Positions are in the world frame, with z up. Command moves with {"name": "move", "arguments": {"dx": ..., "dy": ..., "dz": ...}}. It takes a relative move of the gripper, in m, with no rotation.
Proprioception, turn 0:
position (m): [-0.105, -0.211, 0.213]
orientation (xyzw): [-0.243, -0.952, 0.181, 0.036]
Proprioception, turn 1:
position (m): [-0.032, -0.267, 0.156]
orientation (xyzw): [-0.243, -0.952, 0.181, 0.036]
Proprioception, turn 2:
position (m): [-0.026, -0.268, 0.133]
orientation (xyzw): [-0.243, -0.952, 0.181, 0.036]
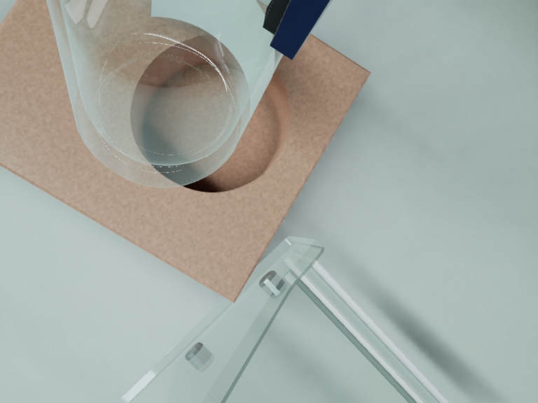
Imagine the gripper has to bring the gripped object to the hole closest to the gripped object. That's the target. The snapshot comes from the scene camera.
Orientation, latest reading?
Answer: [-0.243, -0.952, 0.181, 0.036]
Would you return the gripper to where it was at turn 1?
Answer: {"name": "move", "arguments": {"dx": -0.006, "dy": 0.001, "dz": 0.023}}
